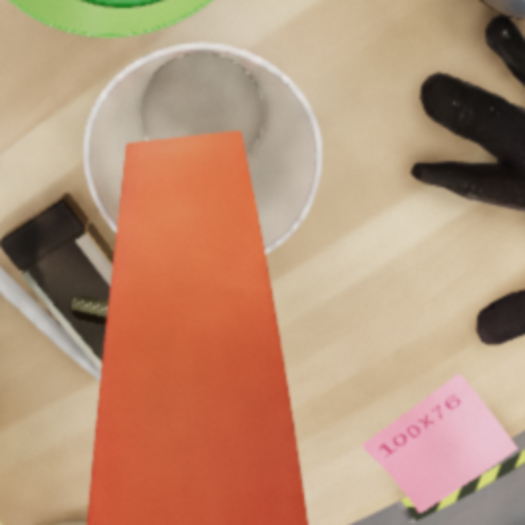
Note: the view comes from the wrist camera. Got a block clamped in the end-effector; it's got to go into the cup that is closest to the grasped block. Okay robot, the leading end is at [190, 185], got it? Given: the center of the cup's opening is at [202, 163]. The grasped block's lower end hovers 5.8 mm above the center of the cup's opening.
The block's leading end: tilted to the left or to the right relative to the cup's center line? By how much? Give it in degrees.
left, 3°
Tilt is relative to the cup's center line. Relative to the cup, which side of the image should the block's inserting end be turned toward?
Right
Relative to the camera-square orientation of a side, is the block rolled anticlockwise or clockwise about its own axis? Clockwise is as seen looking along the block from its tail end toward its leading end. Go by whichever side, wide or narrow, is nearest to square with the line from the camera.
anticlockwise
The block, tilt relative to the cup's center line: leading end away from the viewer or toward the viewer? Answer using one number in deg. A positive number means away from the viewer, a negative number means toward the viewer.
-17
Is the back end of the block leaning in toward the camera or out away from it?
away
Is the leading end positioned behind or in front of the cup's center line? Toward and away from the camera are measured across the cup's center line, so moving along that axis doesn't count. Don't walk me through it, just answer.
behind
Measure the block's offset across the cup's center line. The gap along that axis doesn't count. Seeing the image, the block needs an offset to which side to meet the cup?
The right
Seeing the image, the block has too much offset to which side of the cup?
The left
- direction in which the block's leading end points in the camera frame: [0.02, -0.56, 0.83]
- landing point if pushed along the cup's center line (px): [190, 179]
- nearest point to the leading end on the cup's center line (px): [202, 168]
